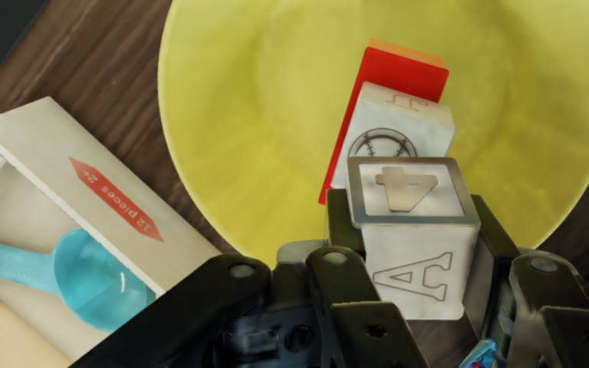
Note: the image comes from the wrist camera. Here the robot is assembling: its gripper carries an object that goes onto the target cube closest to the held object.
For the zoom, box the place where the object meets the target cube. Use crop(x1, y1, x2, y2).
crop(299, 40, 589, 330)
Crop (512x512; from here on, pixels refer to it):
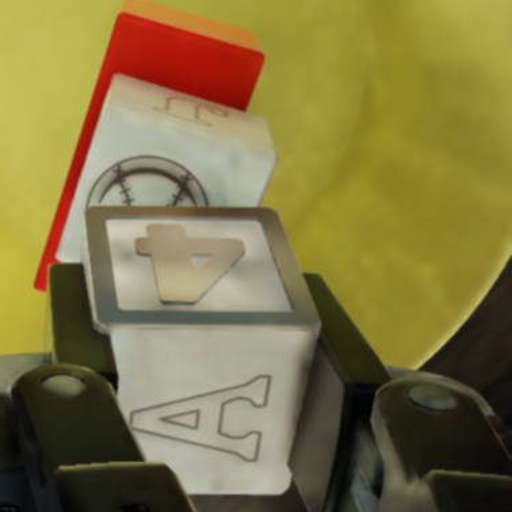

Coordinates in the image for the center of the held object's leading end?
[171, 287]

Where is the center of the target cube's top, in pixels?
[162, 211]

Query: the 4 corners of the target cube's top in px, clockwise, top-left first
[102, 102], [279, 157], [219, 314], [52, 261]

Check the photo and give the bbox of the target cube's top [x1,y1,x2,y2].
[52, 102, 279, 314]

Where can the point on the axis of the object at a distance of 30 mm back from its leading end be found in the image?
[199, 411]

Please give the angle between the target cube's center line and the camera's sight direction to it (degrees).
17°

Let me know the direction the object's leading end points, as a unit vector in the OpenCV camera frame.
[0.01, -0.53, 0.85]

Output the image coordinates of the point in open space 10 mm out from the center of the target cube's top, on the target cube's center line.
[160, 229]

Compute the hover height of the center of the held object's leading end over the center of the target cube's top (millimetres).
16.6 mm

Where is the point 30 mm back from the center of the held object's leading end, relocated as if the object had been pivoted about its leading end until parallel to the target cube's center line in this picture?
[167, 367]

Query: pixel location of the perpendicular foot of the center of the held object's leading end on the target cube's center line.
[159, 242]

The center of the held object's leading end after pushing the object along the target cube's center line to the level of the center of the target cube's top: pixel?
[172, 253]

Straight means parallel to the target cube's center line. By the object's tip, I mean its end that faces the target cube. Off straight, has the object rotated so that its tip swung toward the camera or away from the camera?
Toward the camera

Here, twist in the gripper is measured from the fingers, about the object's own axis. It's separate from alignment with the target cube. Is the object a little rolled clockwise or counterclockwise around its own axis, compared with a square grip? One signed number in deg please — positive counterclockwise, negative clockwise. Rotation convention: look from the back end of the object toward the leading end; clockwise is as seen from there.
3

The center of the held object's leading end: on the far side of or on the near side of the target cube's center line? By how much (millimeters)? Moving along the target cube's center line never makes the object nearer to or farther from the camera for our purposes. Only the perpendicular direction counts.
far side, 7.5 mm

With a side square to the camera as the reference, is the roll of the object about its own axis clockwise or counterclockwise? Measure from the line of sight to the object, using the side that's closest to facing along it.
clockwise

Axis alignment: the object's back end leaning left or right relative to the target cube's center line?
right

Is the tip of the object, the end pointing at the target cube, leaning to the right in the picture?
No

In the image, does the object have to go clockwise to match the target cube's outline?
Yes.
